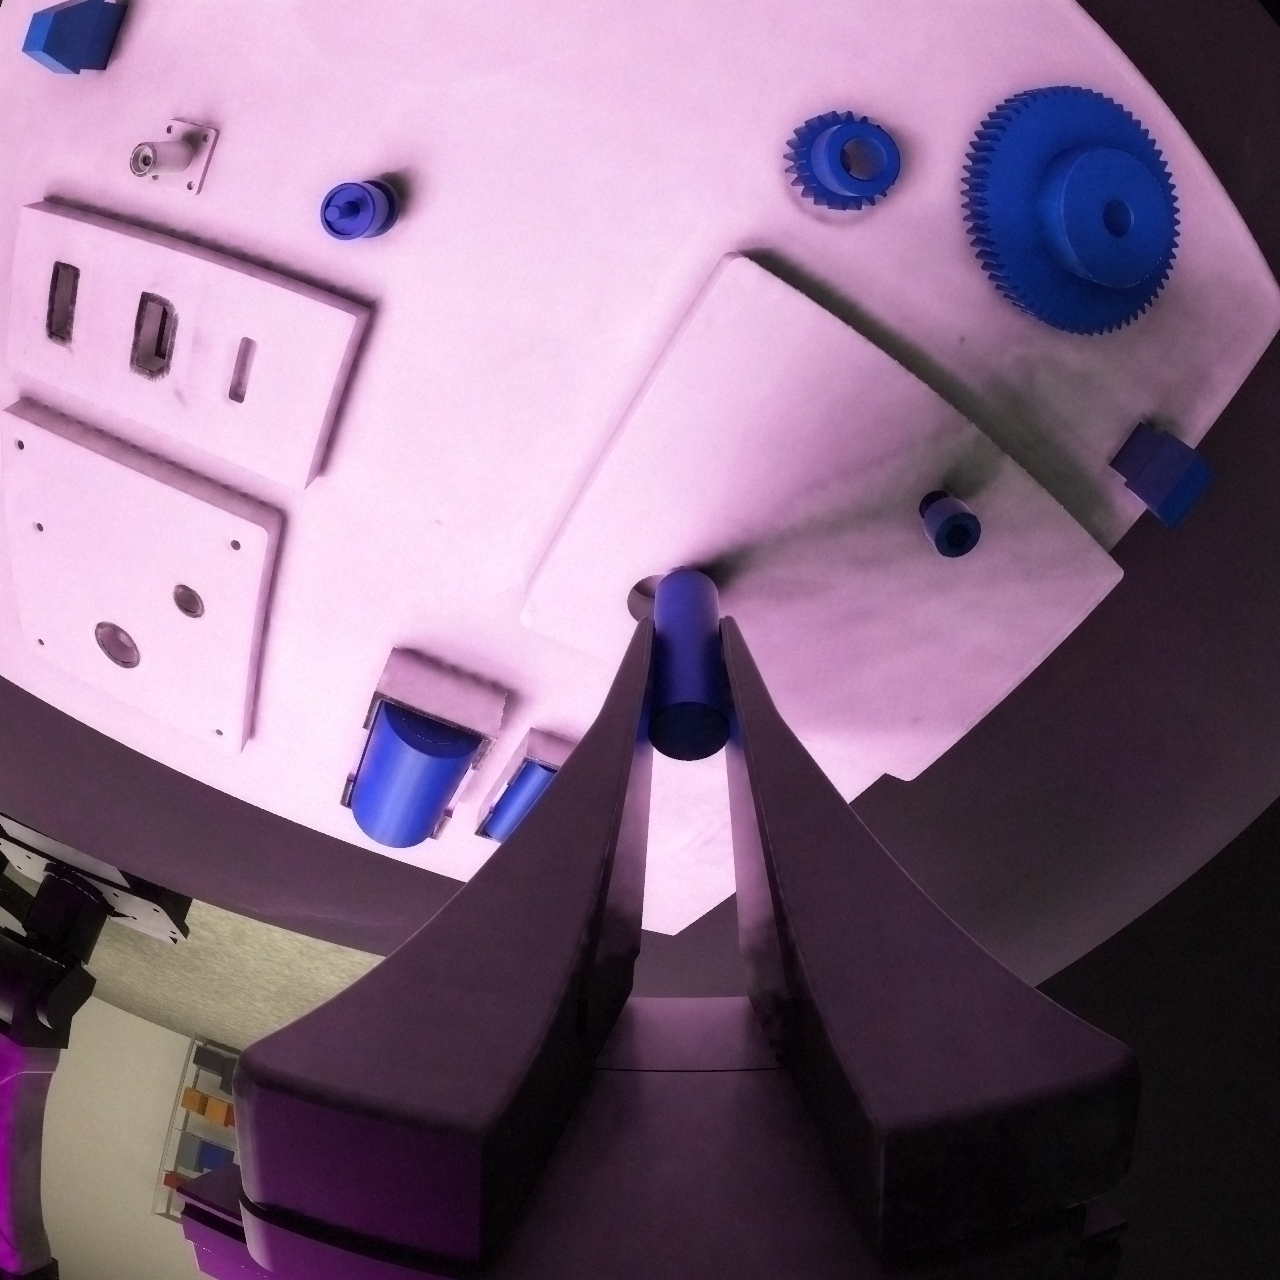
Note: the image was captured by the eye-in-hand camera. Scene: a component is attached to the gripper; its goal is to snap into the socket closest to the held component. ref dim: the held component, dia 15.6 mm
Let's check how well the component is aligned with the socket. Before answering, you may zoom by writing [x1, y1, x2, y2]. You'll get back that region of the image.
[550, 450, 840, 740]
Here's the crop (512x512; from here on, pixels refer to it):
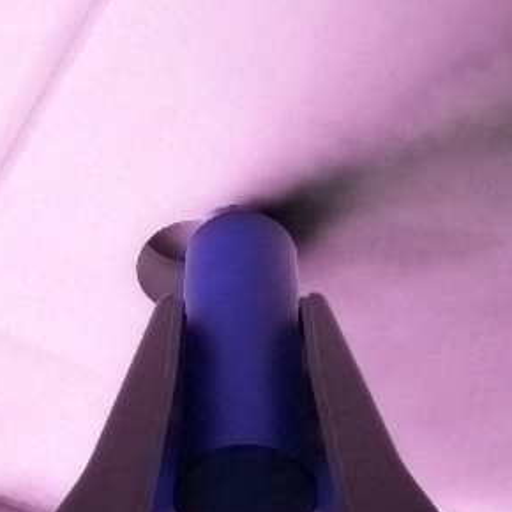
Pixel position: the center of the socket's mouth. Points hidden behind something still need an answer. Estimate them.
[195, 269]
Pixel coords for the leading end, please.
[241, 257]
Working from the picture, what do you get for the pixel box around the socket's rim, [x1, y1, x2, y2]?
[137, 220, 254, 315]
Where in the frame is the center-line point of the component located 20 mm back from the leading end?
[242, 340]
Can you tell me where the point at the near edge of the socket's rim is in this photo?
[190, 220]
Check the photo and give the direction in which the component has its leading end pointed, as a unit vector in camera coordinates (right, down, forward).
[0.05, -0.59, 0.81]
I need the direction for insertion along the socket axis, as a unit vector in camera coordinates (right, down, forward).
[-0.01, -0.63, 0.78]
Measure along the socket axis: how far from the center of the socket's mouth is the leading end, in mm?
2.7 mm
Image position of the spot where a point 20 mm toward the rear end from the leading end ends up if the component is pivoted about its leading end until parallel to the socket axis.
[251, 347]
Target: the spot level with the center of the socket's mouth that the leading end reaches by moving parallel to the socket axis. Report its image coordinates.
[239, 246]
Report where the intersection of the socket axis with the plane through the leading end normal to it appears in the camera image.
[196, 280]
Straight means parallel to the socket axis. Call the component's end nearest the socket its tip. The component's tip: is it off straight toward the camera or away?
Away, by 3°.
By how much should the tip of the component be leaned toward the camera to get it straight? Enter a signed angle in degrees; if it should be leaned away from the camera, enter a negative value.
3°
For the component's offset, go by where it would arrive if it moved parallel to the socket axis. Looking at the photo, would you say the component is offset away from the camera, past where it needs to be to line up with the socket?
No
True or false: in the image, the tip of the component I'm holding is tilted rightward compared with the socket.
True
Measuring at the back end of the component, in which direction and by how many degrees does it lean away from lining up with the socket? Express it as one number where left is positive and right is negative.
+3°
